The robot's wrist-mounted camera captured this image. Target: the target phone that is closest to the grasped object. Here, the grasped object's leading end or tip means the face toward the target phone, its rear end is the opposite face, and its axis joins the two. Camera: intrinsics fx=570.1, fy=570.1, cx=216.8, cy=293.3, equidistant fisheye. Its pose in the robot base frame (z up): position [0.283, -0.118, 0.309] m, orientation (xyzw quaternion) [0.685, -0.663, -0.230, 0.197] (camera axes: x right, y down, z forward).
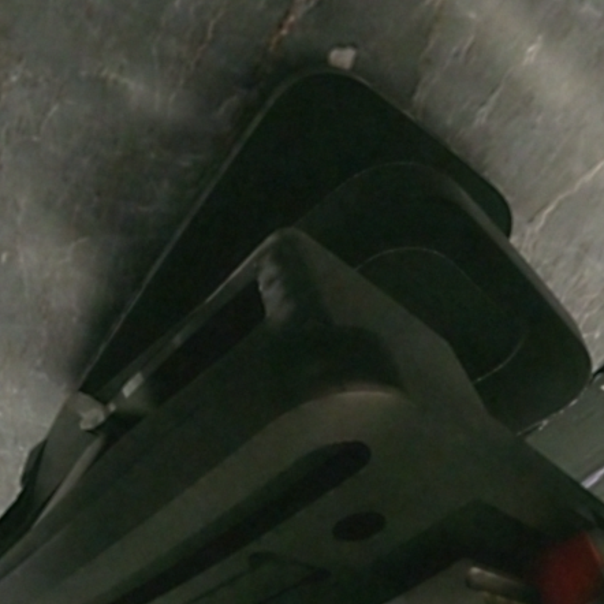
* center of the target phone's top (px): (262, 348)
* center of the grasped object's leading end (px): (261, 424)
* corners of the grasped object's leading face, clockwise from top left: (15, 460), (403, 126), (596, 345), (199, 540)
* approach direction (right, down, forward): [0.05, -0.57, 0.82]
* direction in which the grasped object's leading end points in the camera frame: [0.09, -0.68, 0.72]
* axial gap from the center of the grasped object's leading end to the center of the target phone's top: 29.0 mm
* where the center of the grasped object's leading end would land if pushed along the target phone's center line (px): (261, 349)

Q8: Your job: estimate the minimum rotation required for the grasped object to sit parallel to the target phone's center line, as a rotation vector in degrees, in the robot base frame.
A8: [2, 8, 0]

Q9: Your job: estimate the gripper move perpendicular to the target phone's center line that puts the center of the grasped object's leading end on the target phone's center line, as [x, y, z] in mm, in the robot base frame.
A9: [0.6, -0.4, 0.0]

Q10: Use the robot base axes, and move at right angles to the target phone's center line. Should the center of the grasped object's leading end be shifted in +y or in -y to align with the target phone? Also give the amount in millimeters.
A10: -y, 0.4 mm

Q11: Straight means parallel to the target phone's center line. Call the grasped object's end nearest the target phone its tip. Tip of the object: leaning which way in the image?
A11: Right

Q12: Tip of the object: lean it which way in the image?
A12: Left

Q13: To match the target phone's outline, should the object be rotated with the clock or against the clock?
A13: against

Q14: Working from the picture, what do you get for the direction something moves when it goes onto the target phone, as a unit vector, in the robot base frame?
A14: [0.00, 0.00, -1.00]

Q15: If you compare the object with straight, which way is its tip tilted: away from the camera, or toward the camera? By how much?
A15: Toward the camera, 8 degrees

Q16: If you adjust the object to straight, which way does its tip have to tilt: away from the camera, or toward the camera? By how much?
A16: Away from the camera, 8 degrees
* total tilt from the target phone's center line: 9°
